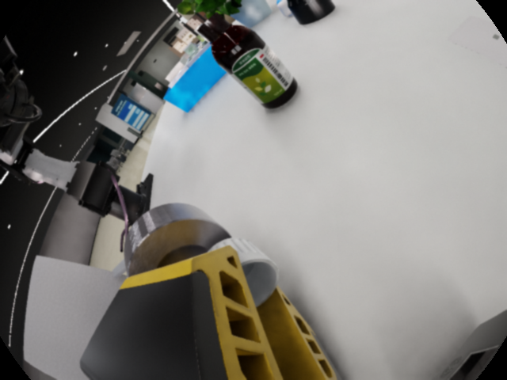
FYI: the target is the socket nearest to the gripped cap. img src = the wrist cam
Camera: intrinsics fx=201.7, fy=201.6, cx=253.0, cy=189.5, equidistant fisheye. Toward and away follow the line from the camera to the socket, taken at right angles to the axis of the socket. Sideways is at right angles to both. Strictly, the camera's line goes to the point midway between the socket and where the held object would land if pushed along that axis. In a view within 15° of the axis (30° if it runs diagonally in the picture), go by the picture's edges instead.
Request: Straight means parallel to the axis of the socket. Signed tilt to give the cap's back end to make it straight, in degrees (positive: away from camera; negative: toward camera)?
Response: +5°

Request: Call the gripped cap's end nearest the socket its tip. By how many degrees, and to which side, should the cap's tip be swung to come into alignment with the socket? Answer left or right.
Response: 7 degrees, left

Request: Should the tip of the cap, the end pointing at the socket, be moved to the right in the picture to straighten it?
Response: No

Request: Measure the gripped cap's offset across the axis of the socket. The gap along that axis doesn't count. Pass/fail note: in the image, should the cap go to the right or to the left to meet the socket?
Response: To the left

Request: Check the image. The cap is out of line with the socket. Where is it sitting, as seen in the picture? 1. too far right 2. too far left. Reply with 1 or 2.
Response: 1

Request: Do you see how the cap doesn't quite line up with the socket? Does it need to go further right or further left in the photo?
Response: It needs to go further left.
